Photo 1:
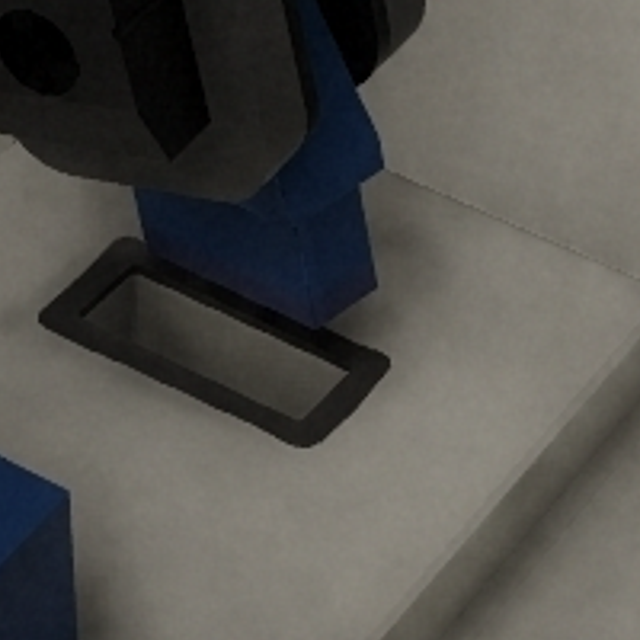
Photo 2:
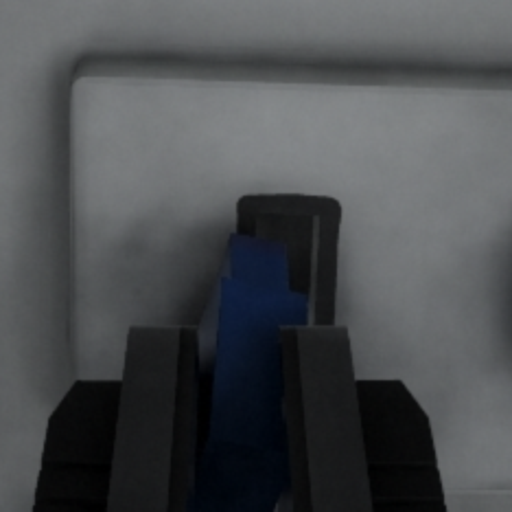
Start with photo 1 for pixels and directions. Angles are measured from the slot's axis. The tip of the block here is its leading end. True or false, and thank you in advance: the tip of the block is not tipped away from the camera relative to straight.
True

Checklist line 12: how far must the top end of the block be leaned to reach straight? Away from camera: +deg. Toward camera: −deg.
-7°

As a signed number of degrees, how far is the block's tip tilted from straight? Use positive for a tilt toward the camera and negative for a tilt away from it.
+7°

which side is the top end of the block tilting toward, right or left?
left

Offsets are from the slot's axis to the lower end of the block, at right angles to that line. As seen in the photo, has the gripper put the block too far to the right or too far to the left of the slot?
It has put it too far to the right.

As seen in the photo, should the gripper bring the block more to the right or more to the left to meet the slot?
It should bring it more to the left.

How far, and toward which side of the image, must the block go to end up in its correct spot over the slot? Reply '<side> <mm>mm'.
left 3.0mm

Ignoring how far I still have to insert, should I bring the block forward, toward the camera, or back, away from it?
I should bring it forward.

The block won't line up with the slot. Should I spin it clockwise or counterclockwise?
Spin it 13° counterclockwise.

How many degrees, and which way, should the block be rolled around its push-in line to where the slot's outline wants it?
13° counterclockwise.

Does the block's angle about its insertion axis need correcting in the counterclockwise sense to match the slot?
Yes.
